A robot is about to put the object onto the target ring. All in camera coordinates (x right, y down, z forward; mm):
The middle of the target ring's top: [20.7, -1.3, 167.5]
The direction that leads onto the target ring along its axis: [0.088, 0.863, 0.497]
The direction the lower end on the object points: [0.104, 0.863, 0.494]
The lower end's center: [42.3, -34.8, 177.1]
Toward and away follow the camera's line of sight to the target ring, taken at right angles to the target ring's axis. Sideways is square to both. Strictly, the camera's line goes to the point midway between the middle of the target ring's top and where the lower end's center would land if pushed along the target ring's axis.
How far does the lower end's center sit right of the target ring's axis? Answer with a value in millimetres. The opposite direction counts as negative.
19
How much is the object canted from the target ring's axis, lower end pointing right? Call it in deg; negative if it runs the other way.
1
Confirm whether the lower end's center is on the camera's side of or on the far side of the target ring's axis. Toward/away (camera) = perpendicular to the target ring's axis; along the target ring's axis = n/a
far side
